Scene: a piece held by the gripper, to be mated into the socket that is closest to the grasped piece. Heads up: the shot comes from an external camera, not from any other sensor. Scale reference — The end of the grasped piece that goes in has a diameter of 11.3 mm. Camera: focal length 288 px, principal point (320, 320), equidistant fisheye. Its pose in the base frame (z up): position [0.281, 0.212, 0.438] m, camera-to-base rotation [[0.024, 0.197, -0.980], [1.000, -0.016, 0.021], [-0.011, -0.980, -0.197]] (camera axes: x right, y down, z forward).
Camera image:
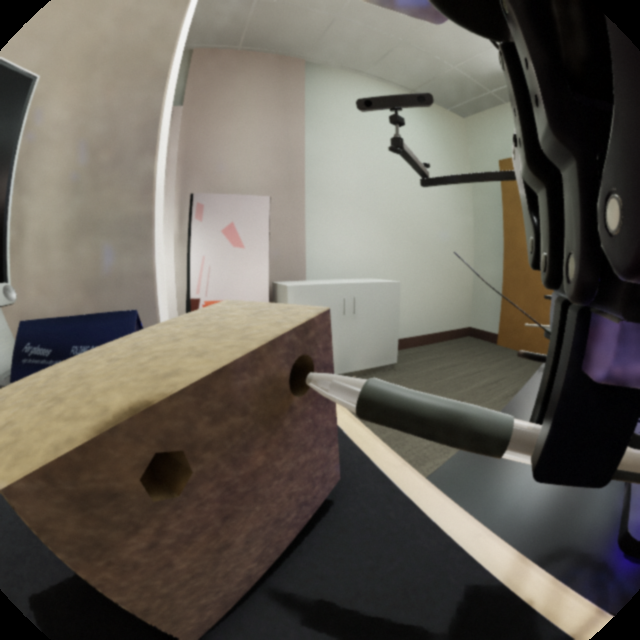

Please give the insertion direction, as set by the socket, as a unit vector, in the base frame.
[-0.54, -0.84, 0.00]

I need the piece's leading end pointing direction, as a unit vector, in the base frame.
[-0.53, -0.84, 0.12]

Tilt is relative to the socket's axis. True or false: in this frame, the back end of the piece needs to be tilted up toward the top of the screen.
True

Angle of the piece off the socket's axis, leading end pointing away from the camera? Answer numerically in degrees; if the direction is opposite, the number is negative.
-3

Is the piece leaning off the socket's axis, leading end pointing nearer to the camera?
yes
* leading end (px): (309, 378)
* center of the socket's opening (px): (302, 375)
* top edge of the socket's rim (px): (307, 354)
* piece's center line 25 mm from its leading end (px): (392, 406)
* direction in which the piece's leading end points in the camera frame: [-0.85, -0.20, 0.48]
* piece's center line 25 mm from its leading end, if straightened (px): (394, 396)
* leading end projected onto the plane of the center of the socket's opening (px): (302, 376)
